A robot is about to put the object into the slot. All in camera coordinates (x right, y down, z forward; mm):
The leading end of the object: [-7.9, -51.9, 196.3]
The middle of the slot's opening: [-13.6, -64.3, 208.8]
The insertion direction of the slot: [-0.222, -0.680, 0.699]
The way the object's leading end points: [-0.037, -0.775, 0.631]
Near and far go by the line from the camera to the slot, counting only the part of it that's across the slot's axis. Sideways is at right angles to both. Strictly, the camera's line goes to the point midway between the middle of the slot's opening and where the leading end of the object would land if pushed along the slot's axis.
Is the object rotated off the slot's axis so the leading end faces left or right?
right

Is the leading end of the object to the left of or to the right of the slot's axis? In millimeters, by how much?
right, 1 mm

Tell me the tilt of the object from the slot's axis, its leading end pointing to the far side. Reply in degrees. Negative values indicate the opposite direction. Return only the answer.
-3

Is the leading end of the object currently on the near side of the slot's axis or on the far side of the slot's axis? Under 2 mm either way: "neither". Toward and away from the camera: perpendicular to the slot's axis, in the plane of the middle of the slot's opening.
neither
